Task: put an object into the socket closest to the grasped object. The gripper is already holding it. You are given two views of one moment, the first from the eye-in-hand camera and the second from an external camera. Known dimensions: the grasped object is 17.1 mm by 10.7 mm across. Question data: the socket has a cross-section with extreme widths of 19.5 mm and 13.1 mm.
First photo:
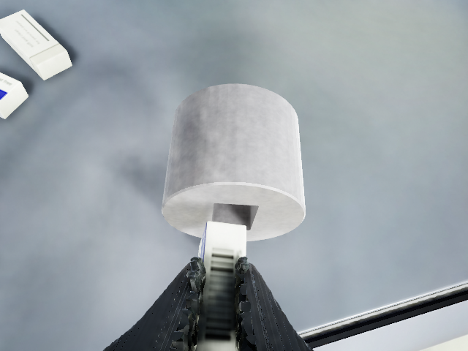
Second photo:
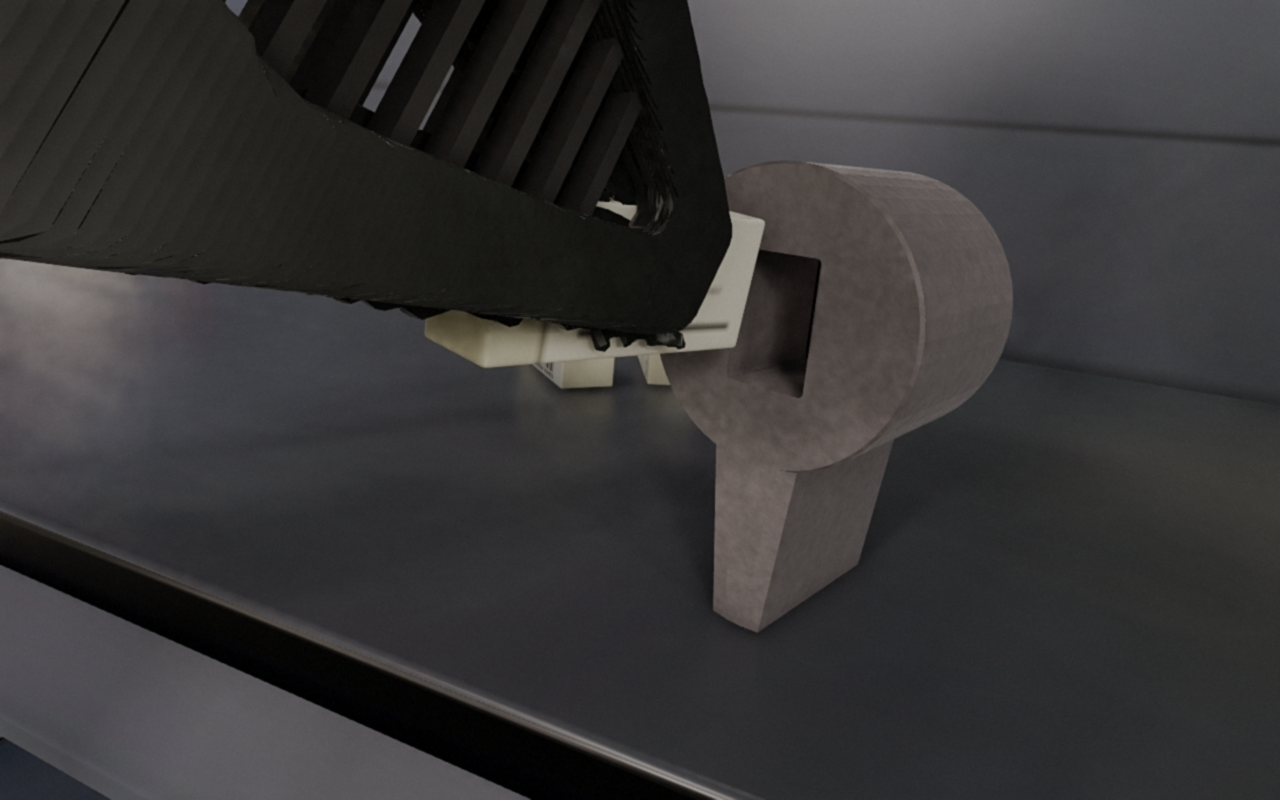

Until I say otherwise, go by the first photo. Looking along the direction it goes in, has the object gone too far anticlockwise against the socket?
No
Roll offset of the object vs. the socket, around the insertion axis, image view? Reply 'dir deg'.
cw 6
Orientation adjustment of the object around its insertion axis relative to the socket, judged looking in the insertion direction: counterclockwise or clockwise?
counterclockwise
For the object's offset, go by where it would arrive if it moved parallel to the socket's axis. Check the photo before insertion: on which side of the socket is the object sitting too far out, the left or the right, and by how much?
The left, 3.3 mm
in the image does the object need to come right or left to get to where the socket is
right
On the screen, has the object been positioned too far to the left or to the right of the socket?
It has been positioned too far to the left.
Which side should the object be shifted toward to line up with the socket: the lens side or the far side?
the far side
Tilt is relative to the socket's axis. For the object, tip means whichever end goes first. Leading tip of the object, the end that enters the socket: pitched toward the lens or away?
Away
